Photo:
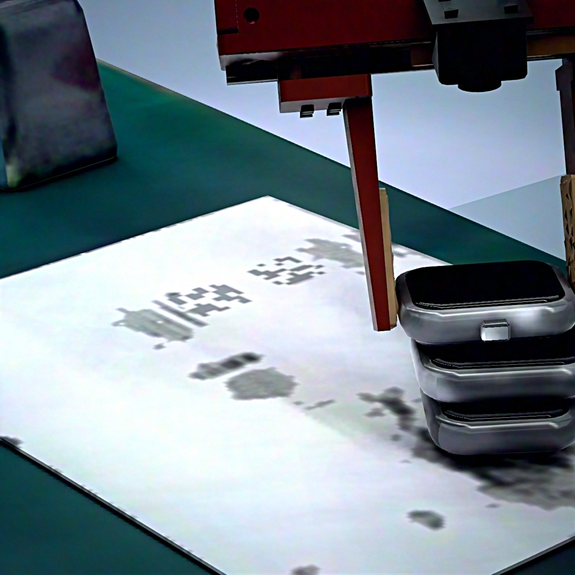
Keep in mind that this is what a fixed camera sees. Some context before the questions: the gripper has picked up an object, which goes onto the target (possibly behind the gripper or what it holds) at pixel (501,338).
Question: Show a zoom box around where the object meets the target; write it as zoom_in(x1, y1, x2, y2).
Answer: zoom_in(245, 130, 575, 460)
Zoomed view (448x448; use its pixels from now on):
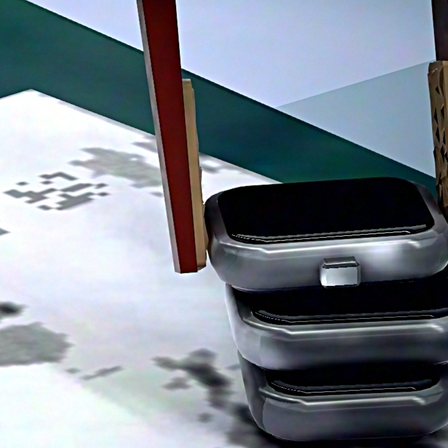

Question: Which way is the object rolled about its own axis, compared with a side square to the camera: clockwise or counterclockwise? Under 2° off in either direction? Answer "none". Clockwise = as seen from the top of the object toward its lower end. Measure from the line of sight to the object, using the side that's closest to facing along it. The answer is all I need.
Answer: Counterclockwise

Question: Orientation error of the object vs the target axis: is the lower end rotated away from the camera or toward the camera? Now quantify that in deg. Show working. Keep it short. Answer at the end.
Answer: Lower end at [325, 268]
10 mm back along its center line: [324, 224]
If it were straight, that would be at [325, 224]
The difference has a component of 0.7 px away from the camera
At about 1.74 px/mm, that's 0.7 / 1.74 = 0.4 mm
Its top leans asin(0.4 / 10) = 2° that way, so its lower end points toward the camera
Answer: Toward, 2°

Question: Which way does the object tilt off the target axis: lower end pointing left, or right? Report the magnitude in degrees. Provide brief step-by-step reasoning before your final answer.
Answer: Lower end at [325, 268]
10 mm back along its center line: [324, 224]
If it were straight, that would be at [325, 224]
The difference has a component of 1.2 px left
At about 4.7 px/mm, that's 1.2 / 4.7 = 0.3 mm
Its top leans asin(0.3 / 10) = 2° that way, so its lower end points right
Answer: Right, 2°

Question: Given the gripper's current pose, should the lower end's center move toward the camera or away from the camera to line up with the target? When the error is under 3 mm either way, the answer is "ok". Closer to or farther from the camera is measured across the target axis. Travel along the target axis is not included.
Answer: Toward

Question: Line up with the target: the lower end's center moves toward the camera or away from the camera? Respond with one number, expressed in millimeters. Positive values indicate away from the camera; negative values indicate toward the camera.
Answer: -4.2
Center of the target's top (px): [348, 283]
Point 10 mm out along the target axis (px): [348, 240]
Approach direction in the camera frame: [0.03, 0.93, 0.37]
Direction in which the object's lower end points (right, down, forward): [0.05, 0.94, 0.33]
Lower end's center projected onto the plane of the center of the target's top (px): [325, 275]
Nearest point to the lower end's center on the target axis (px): [348, 275]
